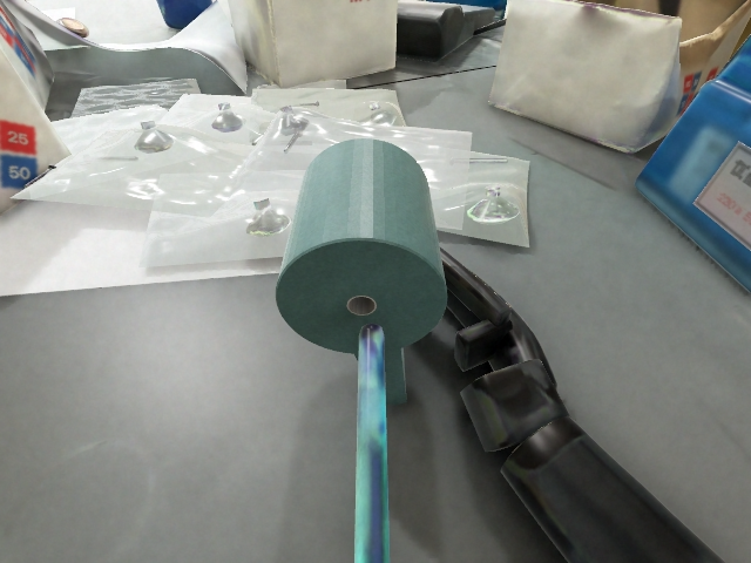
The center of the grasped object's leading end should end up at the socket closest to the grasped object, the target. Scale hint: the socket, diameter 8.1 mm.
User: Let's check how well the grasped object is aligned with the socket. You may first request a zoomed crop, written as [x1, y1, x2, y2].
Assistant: [260, 270, 450, 460]
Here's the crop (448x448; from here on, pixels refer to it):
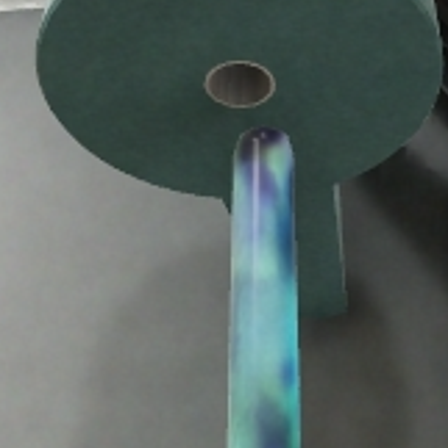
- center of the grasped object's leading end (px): (263, 138)
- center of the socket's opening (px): (239, 84)
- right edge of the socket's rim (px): (271, 85)
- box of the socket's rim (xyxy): [208, 63, 271, 105]
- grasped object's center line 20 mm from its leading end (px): (263, 293)
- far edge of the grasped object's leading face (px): (262, 153)
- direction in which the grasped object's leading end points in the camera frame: [-0.01, -0.78, 0.63]
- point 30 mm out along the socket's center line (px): (233, 293)
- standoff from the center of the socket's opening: 9.1 mm
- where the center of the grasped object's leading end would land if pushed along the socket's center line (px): (263, 83)
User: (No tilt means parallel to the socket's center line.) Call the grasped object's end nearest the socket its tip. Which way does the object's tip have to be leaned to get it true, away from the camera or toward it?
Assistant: Away
